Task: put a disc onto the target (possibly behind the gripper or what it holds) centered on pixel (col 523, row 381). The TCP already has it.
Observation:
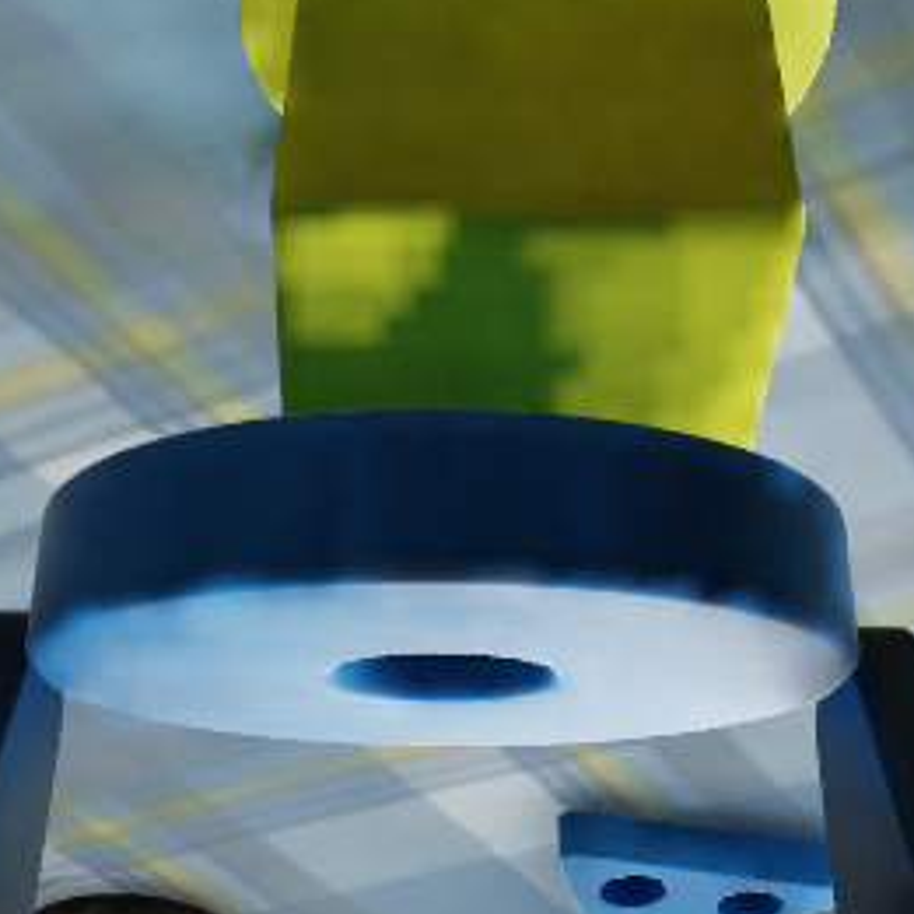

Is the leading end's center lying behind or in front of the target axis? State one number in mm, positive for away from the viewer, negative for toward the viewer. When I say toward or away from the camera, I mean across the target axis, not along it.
0.0

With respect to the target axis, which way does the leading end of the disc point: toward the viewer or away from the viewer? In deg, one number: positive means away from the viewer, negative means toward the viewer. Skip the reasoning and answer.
-17.1

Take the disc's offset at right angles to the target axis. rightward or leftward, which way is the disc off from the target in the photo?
leftward

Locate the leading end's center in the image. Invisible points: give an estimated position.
[444, 532]

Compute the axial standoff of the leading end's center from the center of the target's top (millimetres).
10.2 mm

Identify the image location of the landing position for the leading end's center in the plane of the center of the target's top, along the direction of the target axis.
[448, 380]

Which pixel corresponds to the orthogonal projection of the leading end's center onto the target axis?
[525, 532]

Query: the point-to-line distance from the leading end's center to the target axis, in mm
4.5 mm
